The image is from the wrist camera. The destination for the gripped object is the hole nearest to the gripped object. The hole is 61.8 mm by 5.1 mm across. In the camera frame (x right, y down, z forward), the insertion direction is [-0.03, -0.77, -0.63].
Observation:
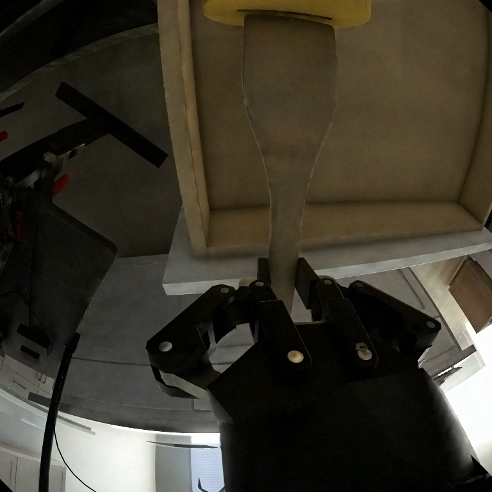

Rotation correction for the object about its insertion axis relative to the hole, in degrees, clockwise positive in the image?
+3
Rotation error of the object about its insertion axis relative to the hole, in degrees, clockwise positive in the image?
-3
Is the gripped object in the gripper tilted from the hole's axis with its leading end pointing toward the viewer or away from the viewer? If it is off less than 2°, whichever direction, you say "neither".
Away
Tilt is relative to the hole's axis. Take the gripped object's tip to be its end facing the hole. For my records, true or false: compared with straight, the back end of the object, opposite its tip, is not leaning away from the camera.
True
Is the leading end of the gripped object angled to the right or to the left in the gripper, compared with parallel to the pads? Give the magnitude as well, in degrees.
0°
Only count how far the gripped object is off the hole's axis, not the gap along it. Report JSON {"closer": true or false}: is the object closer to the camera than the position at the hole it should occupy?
{"closer": false}
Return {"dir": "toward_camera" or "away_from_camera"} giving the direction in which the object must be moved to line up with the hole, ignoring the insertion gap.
{"dir": "toward_camera"}
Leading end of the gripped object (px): (290, 17)
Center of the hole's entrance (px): (286, 12)
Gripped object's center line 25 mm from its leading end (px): (291, 47)
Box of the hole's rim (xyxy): [236, 9, 333, 20]
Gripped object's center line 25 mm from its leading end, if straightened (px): (291, 50)
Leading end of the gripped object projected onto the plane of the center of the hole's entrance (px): (290, 15)
